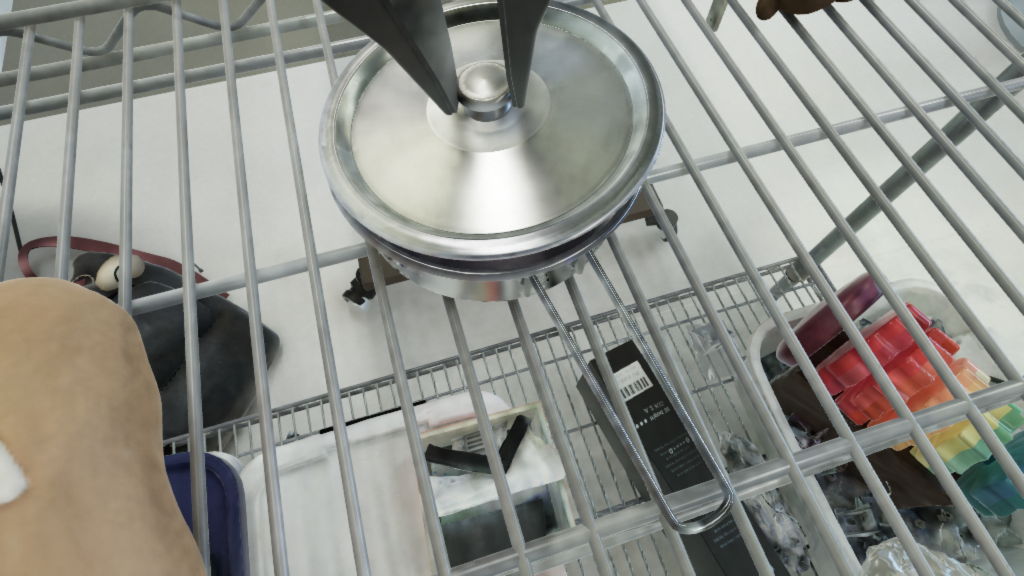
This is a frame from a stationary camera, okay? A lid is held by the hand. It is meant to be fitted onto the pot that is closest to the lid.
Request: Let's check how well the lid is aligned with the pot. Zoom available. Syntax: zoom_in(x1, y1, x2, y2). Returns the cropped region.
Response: zoom_in(230, 0, 770, 540)
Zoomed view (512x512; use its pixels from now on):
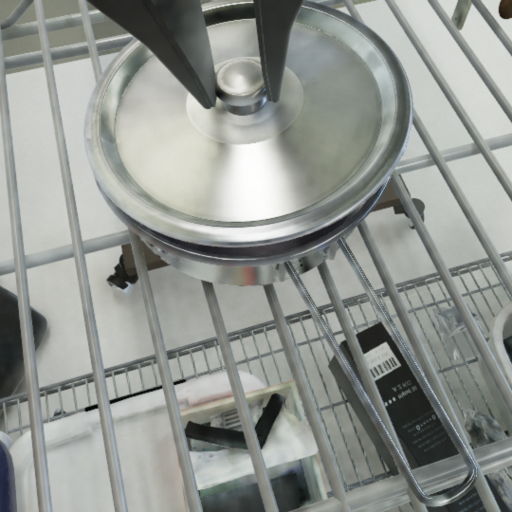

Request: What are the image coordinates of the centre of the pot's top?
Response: (243, 127)

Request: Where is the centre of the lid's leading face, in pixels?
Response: (246, 110)

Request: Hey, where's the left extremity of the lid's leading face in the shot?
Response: (111, 123)

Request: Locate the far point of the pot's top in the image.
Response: (239, 23)

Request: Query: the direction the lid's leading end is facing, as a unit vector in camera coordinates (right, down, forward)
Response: [0.08, 0.44, 0.89]

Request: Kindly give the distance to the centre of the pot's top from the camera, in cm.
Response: 16.6 cm

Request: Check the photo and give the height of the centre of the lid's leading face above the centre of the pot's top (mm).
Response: 7.0 mm

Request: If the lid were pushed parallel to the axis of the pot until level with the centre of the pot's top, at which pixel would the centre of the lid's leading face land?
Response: (247, 126)

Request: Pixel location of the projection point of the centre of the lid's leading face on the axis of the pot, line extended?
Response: (242, 111)

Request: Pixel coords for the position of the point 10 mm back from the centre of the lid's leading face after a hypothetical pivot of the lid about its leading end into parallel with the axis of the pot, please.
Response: (245, 85)

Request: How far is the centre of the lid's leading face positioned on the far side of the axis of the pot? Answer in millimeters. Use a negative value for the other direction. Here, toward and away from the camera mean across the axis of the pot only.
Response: +0.3

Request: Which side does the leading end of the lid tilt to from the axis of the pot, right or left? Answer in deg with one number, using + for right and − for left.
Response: +5

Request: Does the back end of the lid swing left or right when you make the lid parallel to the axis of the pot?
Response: right

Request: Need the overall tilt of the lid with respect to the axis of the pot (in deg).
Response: 5°
